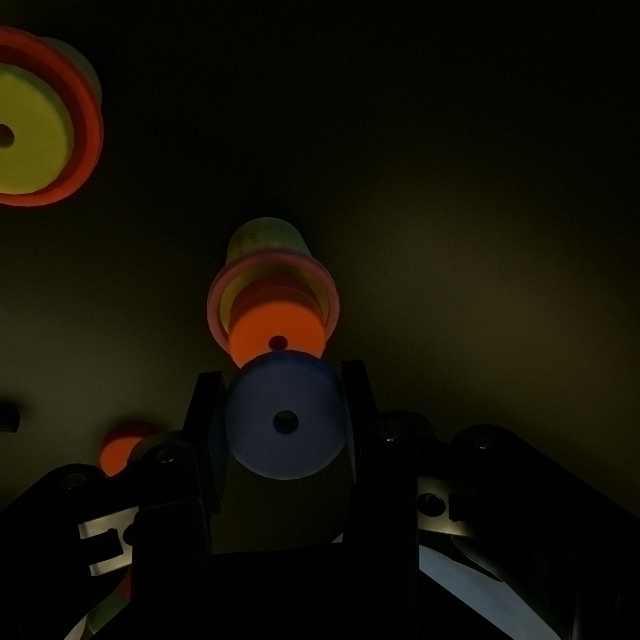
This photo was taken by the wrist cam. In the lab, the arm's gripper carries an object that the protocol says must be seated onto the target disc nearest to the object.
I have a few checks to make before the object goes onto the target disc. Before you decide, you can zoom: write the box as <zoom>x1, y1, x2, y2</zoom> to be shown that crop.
<zoom>100, 170, 420, 490</zoom>
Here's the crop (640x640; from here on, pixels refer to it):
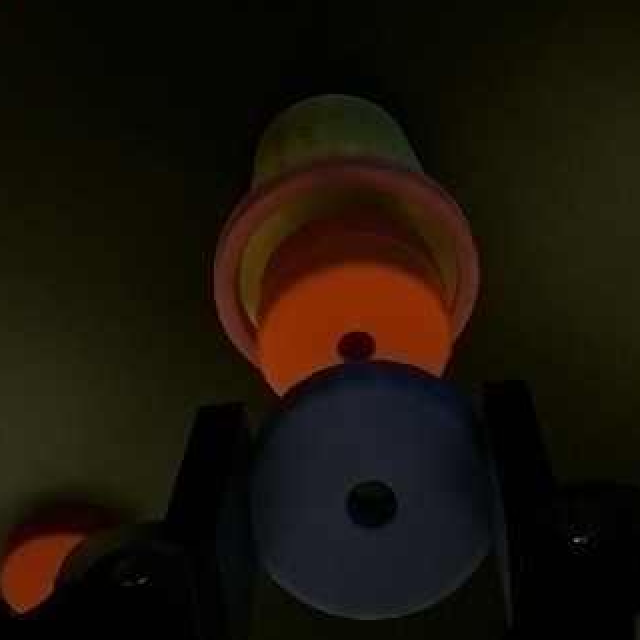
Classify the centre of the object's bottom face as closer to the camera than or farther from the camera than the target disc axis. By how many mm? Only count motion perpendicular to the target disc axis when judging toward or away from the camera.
9.0 mm closer
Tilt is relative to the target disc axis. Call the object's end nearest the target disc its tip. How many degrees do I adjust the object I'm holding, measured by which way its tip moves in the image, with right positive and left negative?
-4°
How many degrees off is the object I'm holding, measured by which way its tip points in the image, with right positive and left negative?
4°
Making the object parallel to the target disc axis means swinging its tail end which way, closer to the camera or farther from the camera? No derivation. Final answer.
Farther
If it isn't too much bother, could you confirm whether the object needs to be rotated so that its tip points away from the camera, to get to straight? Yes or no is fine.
No
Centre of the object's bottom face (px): (372, 475)
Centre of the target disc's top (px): (357, 347)
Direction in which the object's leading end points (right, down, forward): [-0.05, -0.23, 0.97]
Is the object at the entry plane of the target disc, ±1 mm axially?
No
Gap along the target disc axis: 46.4 mm
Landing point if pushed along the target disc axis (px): (347, 308)
